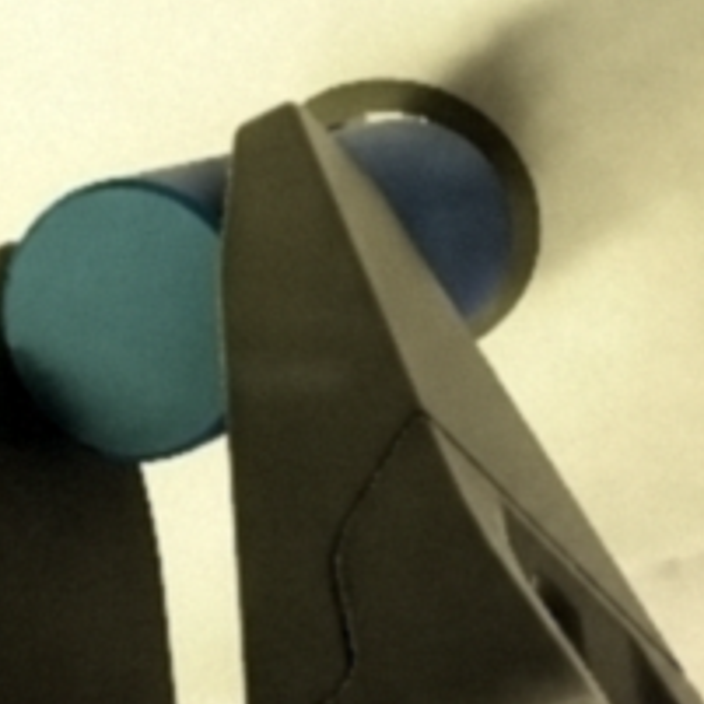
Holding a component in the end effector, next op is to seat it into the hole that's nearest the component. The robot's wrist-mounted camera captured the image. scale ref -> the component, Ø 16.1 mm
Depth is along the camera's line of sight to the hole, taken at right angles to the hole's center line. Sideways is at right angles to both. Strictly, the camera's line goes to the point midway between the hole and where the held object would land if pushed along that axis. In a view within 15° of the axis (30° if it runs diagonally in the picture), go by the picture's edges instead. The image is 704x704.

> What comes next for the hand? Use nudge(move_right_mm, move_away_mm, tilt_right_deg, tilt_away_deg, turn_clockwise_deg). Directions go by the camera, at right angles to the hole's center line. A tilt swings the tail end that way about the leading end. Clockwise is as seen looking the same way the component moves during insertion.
nudge(-1.3, 2.5, 14, 7, 0)
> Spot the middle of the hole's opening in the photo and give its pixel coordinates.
(390, 223)
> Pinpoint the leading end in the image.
(407, 229)
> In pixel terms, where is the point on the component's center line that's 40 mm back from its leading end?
(190, 301)
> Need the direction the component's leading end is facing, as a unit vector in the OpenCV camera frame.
[0.38, -0.10, 0.92]
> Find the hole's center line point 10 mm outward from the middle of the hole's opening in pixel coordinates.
(367, 269)
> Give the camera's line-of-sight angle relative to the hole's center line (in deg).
21°
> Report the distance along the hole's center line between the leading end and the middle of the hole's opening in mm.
6.2 mm
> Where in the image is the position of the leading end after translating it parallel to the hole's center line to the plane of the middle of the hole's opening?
(420, 202)
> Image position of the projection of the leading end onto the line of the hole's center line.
(376, 250)
